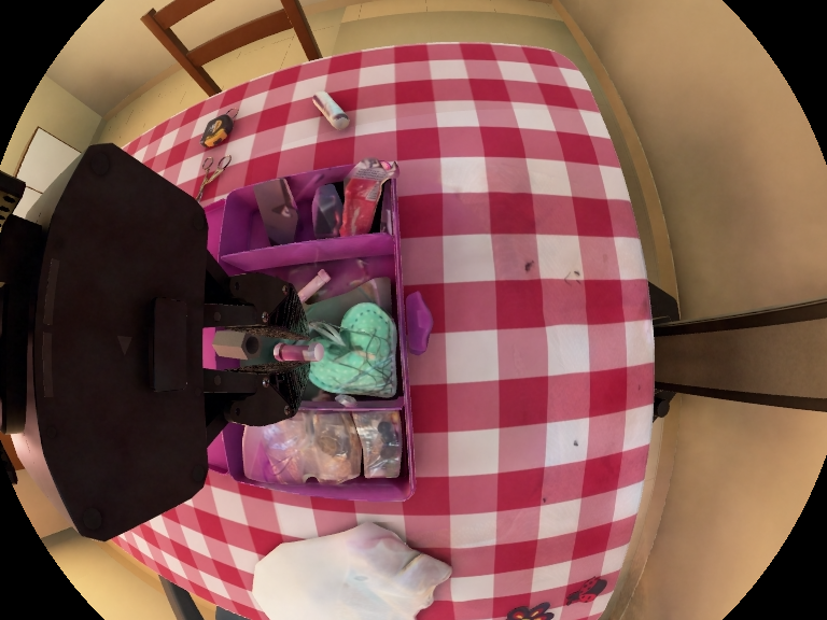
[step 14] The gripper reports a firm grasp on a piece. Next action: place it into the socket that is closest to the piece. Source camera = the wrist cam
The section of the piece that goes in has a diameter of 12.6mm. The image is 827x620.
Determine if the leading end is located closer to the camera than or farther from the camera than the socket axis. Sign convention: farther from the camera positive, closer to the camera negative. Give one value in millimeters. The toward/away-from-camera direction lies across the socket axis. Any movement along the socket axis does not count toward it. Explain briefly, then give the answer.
Leading end at (279, 351), socket at (252, 345)
Gap along the axis ≈ 31.8 mm
Pushed straight in, it lands at (250, 349)
Its miss has a component of 1.8 px closer to the camera
Scale that way ≈ 0.95 px/mm
Offset = 1.8 / 0.95 = 1.9 mm
Answer: -1.9
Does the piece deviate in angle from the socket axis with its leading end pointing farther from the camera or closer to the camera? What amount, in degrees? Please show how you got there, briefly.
If it were straight, the piece would be seen about 46° from end-on
It's seen about 47° from end-on
Its back end leans 47 - 46 = 1° farther from the camera, so its leading end points closer to the camera
Answer: 1° closer
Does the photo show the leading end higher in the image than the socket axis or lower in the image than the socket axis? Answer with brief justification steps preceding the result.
Leading end at (279, 351), socket at (252, 345)
Gap along the axis ≈ 31.8 mm
Pushed straight in, it lands at (250, 349)
Its miss has a component of 4.4 px down in the image
Scale that way ≈ 1.31 px/mm
Offset = 4.4 / 1.31 = 3.4 mm
Answer: lower
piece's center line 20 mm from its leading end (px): (300, 353)
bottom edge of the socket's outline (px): (251, 354)
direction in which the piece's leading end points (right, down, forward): [-0.95, 0.03, 0.30]
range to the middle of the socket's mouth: 24.3 cm
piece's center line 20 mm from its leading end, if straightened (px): (300, 353)
